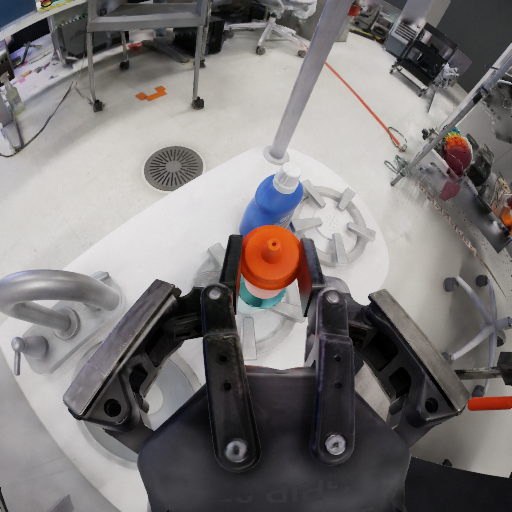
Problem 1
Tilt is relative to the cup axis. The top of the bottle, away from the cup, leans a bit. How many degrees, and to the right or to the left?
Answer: 12° to the left
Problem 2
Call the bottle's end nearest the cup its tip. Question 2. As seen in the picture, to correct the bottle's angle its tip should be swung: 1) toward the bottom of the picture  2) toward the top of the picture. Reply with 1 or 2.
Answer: 1
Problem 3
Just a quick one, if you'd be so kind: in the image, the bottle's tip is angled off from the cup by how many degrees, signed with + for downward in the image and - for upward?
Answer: -9°
